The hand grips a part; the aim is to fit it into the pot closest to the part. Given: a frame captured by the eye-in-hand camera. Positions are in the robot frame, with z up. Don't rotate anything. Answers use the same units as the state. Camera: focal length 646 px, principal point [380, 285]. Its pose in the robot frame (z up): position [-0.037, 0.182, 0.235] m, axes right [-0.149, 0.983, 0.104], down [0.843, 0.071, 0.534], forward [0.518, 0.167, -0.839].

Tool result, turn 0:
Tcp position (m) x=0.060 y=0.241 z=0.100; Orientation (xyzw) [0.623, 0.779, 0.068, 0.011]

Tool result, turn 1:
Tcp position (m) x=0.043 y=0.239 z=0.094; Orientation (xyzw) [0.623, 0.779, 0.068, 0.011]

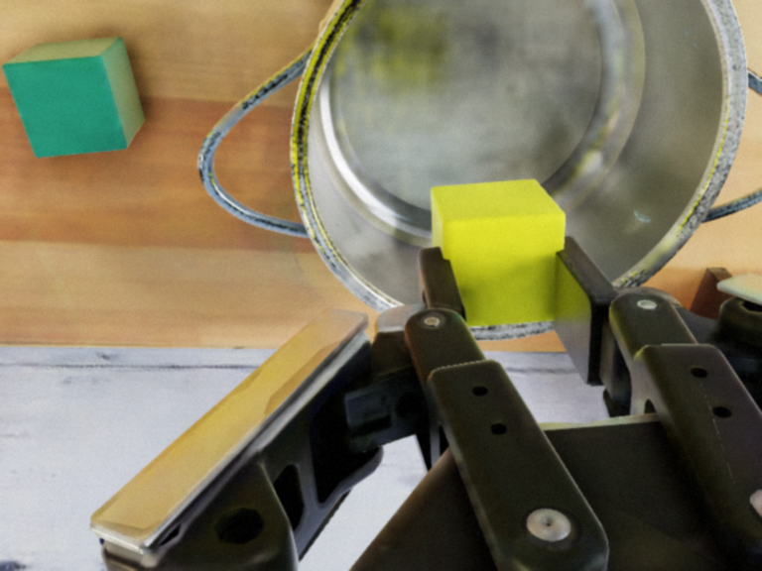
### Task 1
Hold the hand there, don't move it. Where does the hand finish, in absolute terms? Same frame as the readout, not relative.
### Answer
x=0.043 y=0.239 z=0.094

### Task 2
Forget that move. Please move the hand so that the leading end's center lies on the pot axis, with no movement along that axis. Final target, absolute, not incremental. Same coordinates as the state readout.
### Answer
x=0.024 y=0.248 z=0.094

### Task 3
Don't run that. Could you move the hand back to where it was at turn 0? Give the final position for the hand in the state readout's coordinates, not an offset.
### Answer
x=0.060 y=0.241 z=0.100

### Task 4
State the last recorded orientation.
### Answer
[0.623, 0.779, 0.068, 0.011]
